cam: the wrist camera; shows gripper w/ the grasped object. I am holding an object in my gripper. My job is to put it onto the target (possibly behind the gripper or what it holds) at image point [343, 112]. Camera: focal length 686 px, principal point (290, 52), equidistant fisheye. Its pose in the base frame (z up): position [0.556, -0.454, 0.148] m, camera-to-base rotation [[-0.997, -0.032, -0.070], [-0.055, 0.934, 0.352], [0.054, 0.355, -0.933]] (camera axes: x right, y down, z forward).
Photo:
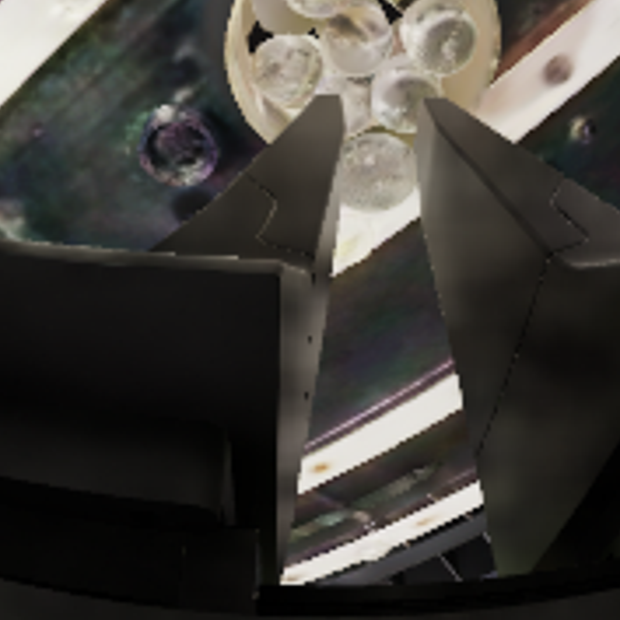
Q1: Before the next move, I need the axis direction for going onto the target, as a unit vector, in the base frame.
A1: [0.00, 0.00, -1.00]

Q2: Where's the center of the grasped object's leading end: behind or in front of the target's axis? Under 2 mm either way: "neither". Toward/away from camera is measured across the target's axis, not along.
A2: In front

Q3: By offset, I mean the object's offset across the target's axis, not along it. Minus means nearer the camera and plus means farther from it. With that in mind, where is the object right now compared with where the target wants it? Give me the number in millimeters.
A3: -3.3 mm

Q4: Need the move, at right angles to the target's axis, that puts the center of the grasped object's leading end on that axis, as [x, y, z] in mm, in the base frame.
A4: [1.0, 3.9, 0.0]
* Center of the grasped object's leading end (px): (373, 171)

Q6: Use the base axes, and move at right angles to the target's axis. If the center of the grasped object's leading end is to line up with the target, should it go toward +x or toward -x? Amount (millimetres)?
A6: 1.0 mm +x

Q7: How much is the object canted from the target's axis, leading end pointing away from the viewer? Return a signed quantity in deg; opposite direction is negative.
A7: -2
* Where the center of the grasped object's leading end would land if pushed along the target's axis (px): (349, 96)

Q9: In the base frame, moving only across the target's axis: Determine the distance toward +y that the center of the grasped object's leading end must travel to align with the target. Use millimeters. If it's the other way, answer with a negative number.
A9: +3.9
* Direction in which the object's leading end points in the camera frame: [0.02, -0.41, 0.91]
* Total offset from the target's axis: 4.0 mm
